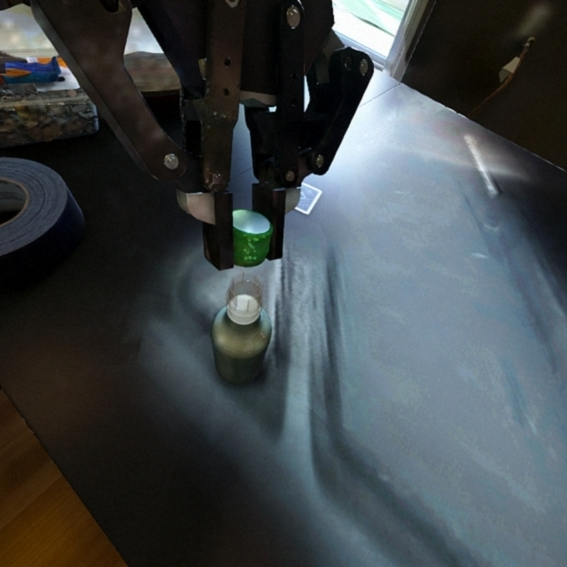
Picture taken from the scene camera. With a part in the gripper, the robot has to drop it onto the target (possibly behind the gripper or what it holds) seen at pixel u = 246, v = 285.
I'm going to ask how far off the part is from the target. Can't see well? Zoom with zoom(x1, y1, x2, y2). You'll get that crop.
zoom(200, 220, 310, 330)
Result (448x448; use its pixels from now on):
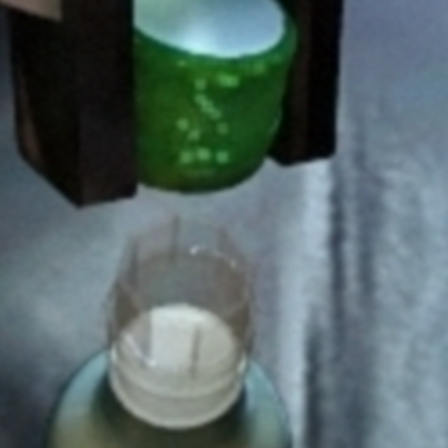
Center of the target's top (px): [187, 268]
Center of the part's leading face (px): [174, 132]
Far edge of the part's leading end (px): [177, 77]
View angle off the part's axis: 52 degrees
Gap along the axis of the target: 21.8 mm
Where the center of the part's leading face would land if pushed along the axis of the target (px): [168, 221]
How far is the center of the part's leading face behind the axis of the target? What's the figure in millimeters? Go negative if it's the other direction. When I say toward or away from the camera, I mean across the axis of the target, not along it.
7.9
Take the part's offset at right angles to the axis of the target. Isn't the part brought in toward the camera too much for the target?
No
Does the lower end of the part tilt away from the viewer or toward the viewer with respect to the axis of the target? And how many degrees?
15 degrees toward
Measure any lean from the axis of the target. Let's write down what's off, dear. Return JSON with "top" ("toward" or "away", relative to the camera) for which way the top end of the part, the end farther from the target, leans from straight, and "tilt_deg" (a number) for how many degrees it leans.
{"top": "away", "tilt_deg": 15}
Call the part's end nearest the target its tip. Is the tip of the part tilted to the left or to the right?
The tip is tilted to the left.
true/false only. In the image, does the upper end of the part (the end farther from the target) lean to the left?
false
